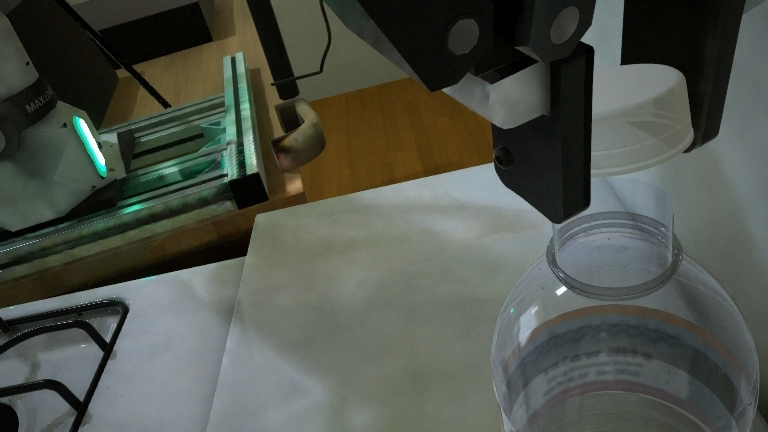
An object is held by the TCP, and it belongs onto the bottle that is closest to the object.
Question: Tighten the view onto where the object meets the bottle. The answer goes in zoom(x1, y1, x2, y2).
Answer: zoom(468, 80, 768, 380)
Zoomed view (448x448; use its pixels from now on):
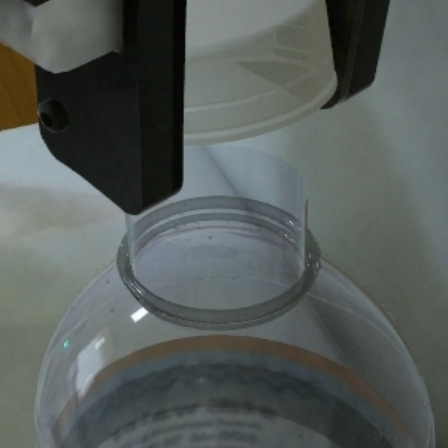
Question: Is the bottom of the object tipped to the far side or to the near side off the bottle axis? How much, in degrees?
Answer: near side, 8°
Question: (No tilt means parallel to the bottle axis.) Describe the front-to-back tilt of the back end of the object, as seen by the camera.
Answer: Leaning away from the camera
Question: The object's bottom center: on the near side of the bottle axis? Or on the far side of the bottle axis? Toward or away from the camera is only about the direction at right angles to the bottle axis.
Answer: far side
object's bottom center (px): [219, 98]
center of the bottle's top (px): [214, 249]
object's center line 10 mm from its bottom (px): [208, 28]
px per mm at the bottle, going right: 7.1
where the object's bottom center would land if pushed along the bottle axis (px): [224, 244]
